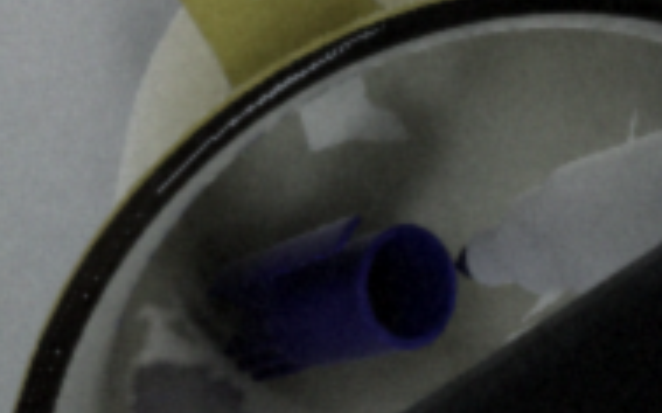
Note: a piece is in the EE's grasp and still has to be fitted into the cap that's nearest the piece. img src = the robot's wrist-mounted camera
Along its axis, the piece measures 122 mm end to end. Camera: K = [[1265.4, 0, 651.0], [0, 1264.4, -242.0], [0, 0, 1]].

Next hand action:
Tilt the piece's rear end 5 deg to the far side, pivoting on its leading end. Shift the piece 0.004 m to the near side. Then guide it straight in.
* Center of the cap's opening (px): x=410, y=285
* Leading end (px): x=459, y=265
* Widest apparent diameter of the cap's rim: 107 px
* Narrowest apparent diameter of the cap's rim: 83 px
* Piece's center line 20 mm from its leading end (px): x=545, y=239
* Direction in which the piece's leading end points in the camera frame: [-0.63, 0.42, 0.66]
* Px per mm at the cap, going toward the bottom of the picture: 8.0
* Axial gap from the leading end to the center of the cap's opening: 0.006 m
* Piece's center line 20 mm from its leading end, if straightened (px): x=555, y=238
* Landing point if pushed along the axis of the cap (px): x=435, y=271
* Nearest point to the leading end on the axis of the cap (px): x=434, y=278
